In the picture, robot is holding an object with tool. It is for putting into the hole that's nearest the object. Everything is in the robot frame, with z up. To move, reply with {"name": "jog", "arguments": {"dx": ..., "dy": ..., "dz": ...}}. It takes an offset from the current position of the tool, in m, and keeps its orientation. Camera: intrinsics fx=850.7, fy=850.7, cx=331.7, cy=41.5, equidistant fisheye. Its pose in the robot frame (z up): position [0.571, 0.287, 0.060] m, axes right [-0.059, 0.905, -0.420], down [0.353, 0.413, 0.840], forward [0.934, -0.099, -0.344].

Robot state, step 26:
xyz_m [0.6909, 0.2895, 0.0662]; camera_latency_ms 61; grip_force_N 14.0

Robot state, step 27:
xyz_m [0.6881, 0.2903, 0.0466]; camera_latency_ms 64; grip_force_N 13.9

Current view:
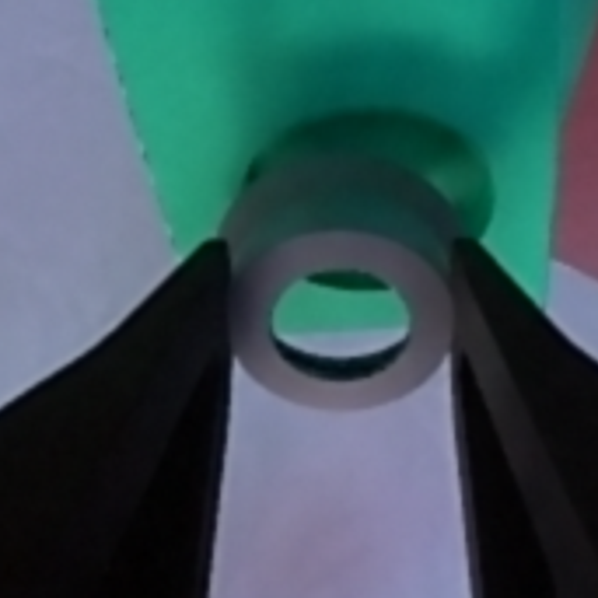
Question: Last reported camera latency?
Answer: 64 ms

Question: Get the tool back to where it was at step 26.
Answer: {"name": "jog", "arguments": {"dx": 0.0028, "dy": -0.0008, "dz": 0.0196}}

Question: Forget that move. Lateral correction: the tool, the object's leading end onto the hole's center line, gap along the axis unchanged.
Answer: {"name": "jog", "arguments": {"dx": -0.0041, "dy": 0.0022, "dz": -0.0041}}

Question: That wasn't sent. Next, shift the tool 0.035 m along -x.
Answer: {"name": "jog", "arguments": {"dx": -0.0350, "dy": 0.0000, "dz": 0.0000}}
